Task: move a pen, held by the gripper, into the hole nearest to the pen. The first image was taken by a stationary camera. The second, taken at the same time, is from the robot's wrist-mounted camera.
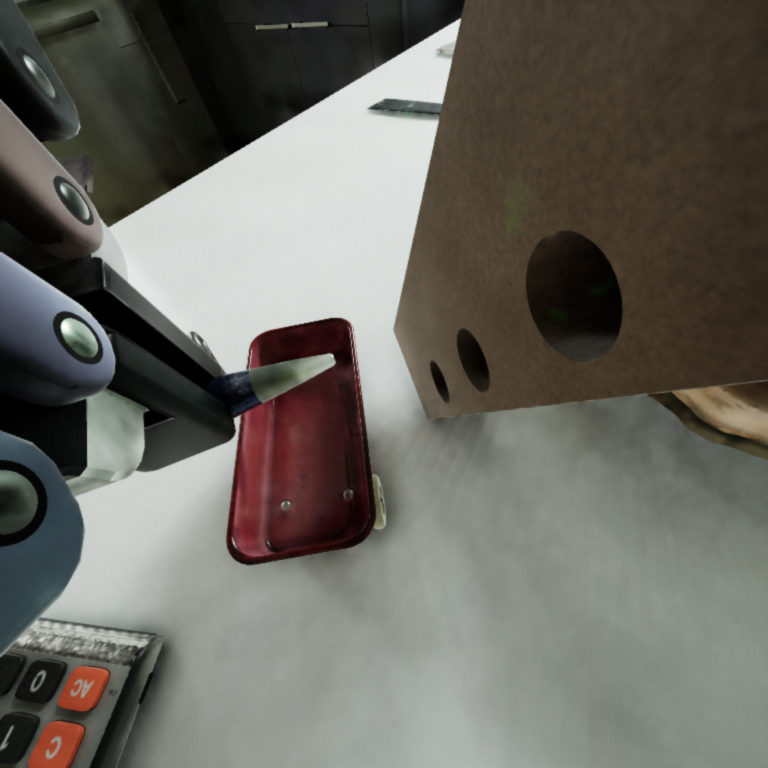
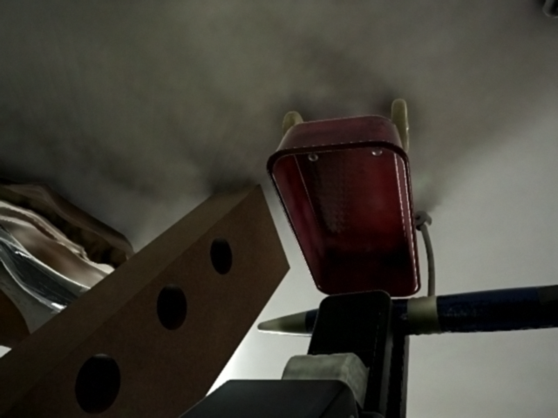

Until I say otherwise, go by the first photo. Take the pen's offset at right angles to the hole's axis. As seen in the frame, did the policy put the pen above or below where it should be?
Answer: Above
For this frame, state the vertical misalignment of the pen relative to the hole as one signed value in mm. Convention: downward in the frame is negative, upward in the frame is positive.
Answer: +12 mm
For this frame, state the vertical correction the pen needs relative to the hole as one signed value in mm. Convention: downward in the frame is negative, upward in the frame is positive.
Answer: -12 mm
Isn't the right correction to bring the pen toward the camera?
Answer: Yes
